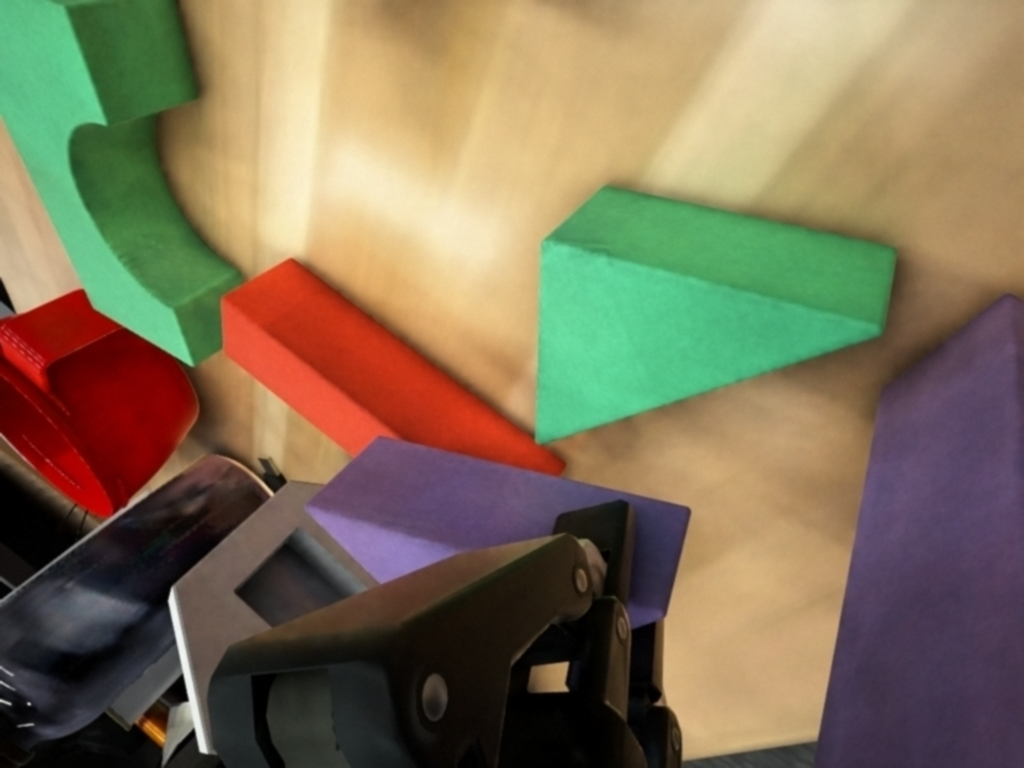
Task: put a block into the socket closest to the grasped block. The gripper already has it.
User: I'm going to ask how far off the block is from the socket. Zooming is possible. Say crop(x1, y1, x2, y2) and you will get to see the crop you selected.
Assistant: crop(80, 218, 630, 768)
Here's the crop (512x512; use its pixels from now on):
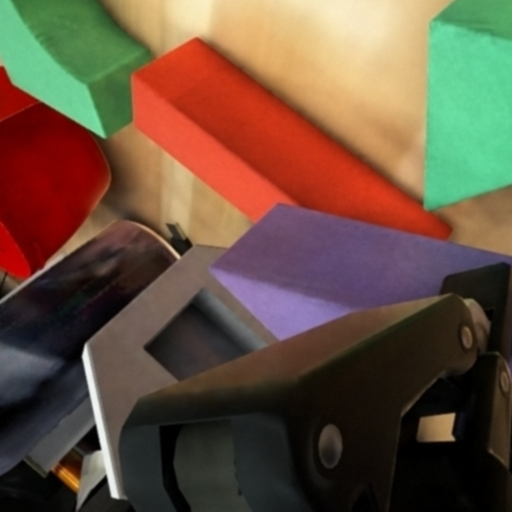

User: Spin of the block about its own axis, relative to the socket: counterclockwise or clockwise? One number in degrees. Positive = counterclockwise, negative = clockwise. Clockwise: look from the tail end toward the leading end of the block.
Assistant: 0

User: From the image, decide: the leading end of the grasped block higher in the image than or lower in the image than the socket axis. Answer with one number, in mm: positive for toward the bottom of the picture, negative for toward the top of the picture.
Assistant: -3

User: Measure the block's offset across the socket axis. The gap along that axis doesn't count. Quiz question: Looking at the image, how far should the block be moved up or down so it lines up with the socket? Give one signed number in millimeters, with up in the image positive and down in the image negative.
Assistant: -3 mm

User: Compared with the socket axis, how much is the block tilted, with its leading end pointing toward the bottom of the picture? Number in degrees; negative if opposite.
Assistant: +7

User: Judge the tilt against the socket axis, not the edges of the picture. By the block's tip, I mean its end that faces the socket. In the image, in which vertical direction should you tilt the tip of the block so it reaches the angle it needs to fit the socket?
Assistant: Up

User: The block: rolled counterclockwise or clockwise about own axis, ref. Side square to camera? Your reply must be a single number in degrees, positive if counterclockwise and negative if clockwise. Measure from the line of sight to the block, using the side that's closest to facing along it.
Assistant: +18

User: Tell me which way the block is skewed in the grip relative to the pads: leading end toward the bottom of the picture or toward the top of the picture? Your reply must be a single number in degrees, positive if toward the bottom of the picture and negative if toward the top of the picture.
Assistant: +22

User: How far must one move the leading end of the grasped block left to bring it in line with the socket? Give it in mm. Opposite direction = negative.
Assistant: +3

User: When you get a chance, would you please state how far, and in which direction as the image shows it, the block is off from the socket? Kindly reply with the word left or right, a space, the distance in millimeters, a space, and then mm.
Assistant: right 3 mm

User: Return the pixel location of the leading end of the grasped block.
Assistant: [320, 310]

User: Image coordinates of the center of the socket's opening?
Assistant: [231, 367]

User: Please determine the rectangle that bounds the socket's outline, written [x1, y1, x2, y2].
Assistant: [141, 286, 312, 456]

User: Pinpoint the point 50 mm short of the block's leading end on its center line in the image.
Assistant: [410, 253]

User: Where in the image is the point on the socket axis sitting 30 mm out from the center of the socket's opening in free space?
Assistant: [248, 357]

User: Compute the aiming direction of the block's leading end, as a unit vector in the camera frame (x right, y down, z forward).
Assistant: [-0.61, 0.51, 0.61]

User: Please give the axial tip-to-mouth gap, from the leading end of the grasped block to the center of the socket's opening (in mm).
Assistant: 108 mm

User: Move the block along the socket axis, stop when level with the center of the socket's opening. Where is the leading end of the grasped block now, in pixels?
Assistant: [239, 362]
